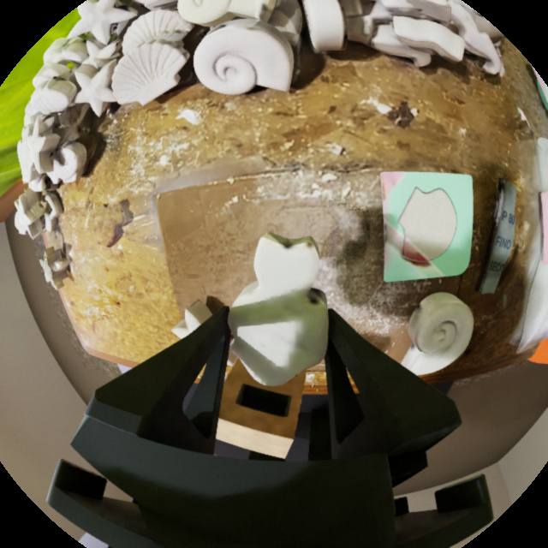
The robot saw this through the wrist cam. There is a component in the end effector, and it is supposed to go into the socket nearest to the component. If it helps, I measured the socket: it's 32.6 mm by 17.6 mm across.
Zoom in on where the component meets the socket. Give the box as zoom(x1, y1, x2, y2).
zoom(130, 200, 410, 480)
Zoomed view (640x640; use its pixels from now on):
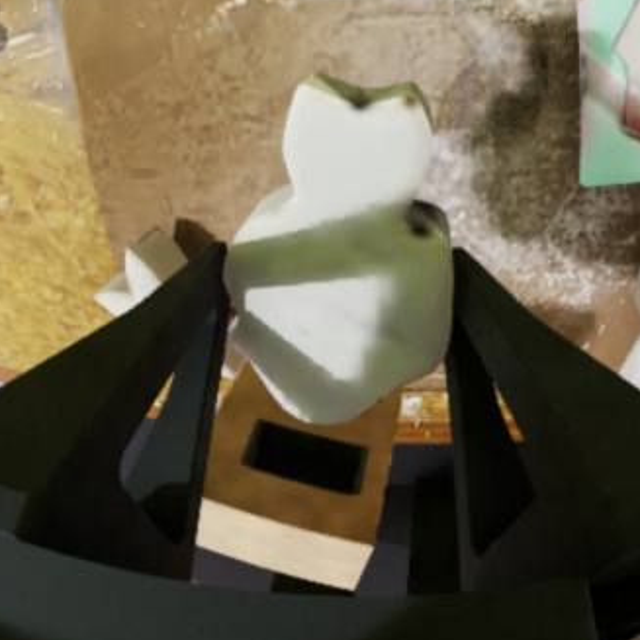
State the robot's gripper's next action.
Shift the component 1.6 mm away from the camera. Then slide it straight in.
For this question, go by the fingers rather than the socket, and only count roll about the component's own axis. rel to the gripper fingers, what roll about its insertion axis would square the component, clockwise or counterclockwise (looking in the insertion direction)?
counterclockwise
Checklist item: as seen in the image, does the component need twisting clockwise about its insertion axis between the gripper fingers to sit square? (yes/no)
No
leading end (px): (314, 403)
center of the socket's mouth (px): (305, 457)
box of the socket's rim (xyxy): [241, 420, 365, 494]
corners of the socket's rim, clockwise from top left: (261, 420), (365, 448), (354, 494), (241, 463)
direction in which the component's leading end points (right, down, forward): [-0.14, 0.91, 0.38]
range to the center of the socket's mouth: 15.8 cm
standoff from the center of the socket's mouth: 26.1 mm
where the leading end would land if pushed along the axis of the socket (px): (304, 461)
